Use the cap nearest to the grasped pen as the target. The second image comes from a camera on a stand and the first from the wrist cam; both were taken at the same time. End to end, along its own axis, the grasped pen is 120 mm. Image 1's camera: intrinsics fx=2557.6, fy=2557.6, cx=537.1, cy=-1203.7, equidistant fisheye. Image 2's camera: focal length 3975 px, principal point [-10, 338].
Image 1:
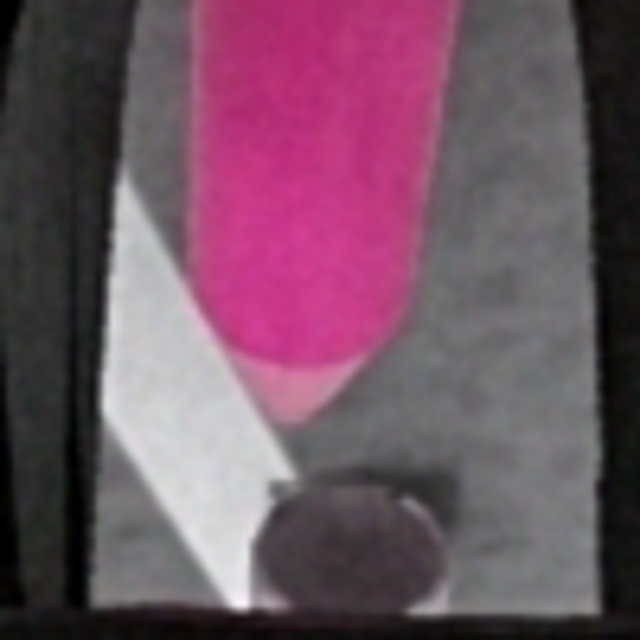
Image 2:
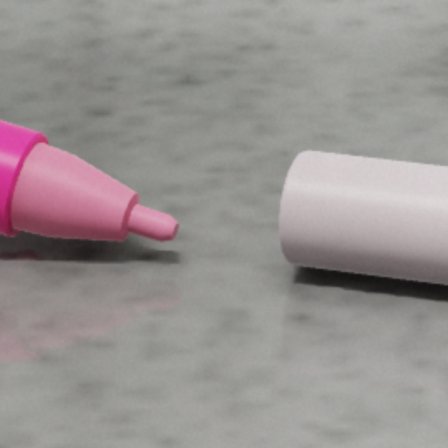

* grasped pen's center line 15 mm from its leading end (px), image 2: [77, 201]
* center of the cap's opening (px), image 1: [350, 556]
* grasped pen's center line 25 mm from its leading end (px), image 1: [301, 261]
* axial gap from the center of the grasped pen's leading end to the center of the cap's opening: 16.9 mm
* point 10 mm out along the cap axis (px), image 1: [356, 489]
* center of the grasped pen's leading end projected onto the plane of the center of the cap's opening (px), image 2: [287, 245]
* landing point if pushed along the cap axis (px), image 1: [282, 526]
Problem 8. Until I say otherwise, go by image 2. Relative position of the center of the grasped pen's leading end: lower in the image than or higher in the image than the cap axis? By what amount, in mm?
5.5 mm lower
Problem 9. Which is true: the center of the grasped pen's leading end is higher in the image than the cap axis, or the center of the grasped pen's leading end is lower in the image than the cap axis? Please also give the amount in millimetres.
5.5 mm lower
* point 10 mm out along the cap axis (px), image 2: [232, 199]
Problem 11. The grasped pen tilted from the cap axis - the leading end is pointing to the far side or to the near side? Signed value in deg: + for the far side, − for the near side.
7
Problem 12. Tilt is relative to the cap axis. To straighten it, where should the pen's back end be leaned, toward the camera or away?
It should be leaned away from the camera.
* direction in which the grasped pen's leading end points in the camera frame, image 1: [-0.11, 0.88, 0.47]
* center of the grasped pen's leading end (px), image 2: [175, 231]
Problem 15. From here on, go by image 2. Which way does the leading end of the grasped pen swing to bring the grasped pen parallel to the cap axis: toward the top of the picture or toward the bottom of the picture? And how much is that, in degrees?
10° up
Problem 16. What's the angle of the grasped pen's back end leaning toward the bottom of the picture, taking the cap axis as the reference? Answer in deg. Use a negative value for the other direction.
-10
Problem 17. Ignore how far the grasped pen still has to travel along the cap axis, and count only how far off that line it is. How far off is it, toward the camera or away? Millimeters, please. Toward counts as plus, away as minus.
+2.8 mm
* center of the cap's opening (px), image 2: [298, 207]
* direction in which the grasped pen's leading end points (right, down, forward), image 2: [0.91, 0.30, -0.27]
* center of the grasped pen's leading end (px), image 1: [288, 409]
